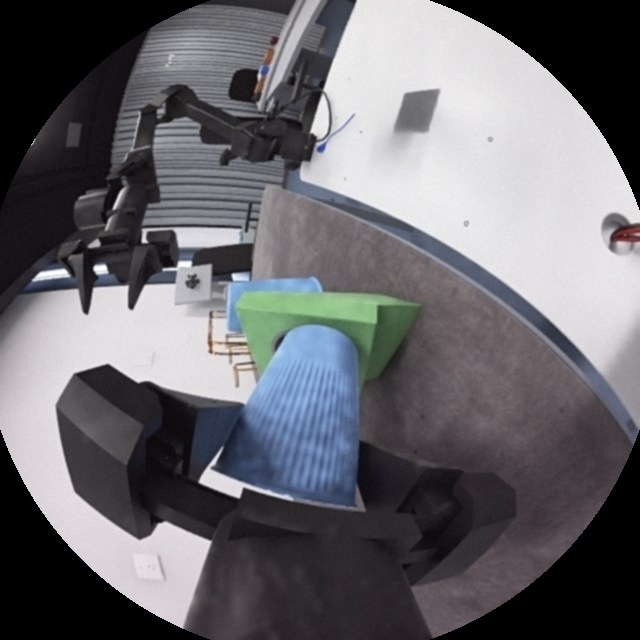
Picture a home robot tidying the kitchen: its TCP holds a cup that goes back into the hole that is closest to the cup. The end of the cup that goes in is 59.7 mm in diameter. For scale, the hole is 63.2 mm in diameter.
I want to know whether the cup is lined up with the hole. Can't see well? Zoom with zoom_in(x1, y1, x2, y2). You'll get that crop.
zoom_in(180, 170, 520, 510)
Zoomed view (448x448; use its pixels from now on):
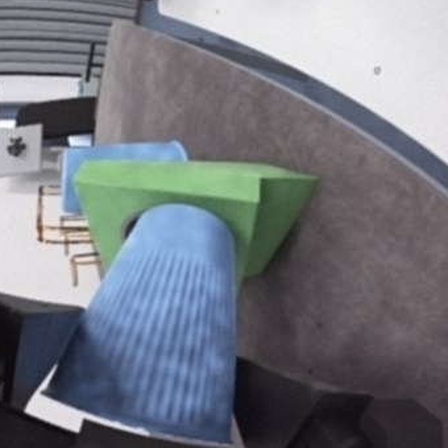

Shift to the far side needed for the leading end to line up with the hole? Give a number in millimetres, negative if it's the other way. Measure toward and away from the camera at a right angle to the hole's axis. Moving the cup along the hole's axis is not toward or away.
22

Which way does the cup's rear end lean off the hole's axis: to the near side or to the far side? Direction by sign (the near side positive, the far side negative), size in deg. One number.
0

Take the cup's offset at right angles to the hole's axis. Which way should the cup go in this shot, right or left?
It should go left.

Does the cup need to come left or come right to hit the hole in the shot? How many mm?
Left, 7 mm

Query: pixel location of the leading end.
x=184, y=237

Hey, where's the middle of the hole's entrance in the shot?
x=170, y=246

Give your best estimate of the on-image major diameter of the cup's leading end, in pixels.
98 px

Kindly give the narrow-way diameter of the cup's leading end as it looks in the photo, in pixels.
60 px

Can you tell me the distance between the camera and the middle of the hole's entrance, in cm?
20.1 cm

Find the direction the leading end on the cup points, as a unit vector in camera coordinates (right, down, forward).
[0.20, -0.69, 0.70]

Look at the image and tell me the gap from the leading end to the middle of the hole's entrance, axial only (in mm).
7 mm

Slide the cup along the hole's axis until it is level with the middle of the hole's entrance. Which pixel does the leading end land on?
x=187, y=228
